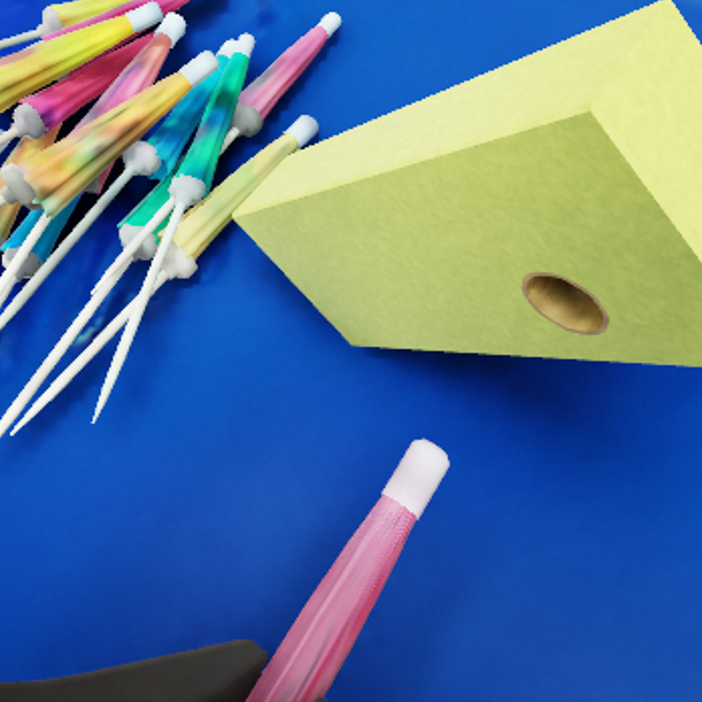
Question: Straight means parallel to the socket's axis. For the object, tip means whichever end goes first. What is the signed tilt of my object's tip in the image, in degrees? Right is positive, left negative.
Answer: -3°

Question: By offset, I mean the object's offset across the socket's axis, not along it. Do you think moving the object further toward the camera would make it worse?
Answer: No

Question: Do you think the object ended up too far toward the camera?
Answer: No

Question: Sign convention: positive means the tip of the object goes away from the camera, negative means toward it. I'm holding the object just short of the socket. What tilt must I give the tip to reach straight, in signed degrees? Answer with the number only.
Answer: 6

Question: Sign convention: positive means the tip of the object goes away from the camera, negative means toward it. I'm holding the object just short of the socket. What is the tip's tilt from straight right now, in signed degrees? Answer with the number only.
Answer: -6

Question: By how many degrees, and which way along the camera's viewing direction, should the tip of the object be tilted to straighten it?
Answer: 6° away from the camera

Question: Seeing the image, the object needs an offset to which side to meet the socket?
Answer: The right

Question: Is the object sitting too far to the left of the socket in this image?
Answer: Yes
